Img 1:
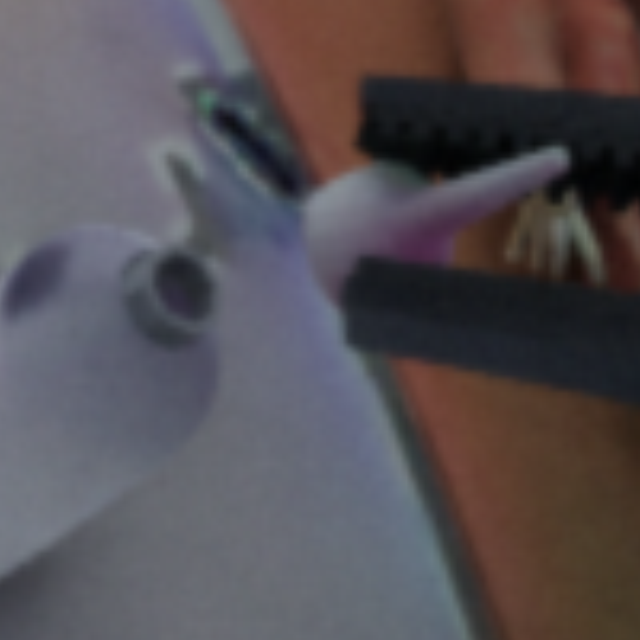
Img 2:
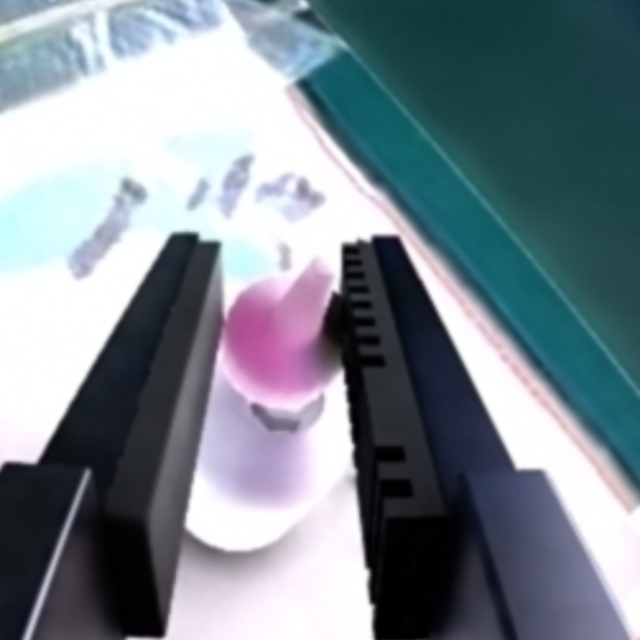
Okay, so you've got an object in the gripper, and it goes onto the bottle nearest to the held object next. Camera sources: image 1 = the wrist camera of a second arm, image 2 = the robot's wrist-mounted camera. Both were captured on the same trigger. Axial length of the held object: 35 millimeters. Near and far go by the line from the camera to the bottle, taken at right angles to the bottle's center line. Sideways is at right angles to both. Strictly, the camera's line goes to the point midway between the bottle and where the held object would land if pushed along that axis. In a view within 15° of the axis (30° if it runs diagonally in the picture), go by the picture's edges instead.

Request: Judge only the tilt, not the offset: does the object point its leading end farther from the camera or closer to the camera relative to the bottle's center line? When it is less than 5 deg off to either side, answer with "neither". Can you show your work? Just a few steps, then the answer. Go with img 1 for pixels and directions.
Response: If it were straight, the object would be seen about 43° from end-on
It's seen about 53° from end-on
Its rear end leans 53 - 43 = 10° farther from the camera, so its leading end points closer to the camera
Answer: Closer
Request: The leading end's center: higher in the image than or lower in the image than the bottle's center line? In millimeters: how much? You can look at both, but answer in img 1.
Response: 7.9 mm lower
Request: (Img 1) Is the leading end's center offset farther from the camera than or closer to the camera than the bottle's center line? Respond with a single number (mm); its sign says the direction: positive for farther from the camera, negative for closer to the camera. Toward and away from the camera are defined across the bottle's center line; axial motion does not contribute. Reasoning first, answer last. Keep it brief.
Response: Img 1: leading end at (345, 254), bottle at (184, 287)
Img 2: leading end at (279, 349), bottle at (288, 387)
Let g be the gap along the axis, d the offset away from img 1's camera, and s the offset downward in img 1
s ≈ 7.9 mm
In img 1 it looks 19.1 mm out along the axis: 0.64 g + 0.77 d - 0.02 s = 19.1
In img 2 it looks 4.6 mm out along the axis: 0.41 g - 0.45 d - 0.8 s = 4.6
Solving: g = 28.3 mm, d = 1.5 mm
Answer: +1.5
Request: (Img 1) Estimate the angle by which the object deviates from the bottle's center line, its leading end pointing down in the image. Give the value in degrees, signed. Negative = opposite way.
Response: -8
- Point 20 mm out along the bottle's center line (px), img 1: (265, 228)
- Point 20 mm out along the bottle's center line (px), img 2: (303, 334)
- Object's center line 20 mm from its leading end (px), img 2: (299, 307)
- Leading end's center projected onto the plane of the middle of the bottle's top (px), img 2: (262, 422)
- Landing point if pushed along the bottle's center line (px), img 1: (225, 335)
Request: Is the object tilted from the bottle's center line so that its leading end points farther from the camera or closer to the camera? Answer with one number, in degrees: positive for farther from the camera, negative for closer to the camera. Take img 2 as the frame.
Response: +12
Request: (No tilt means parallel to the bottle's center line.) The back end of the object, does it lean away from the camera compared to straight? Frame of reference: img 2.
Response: No
